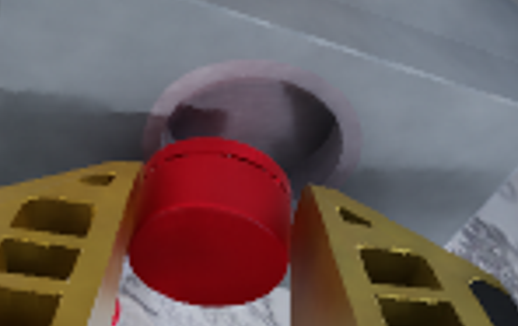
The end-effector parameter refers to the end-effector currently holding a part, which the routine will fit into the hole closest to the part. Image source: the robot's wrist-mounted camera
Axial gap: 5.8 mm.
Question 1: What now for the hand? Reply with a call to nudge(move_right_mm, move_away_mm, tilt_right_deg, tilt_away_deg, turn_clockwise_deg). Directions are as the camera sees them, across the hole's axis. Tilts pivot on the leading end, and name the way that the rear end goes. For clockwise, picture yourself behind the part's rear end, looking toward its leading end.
nudge(6.7, -6.5, 3, 0, 0)

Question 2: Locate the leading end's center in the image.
[214, 192]

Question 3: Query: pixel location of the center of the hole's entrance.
[250, 148]

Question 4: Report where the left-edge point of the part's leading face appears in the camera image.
[137, 187]

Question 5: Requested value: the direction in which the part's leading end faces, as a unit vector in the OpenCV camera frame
[0.10, -0.70, 0.71]

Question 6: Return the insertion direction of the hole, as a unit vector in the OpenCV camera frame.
[0.04, -0.71, 0.70]

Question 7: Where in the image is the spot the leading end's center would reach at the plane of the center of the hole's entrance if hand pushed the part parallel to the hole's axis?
[215, 171]
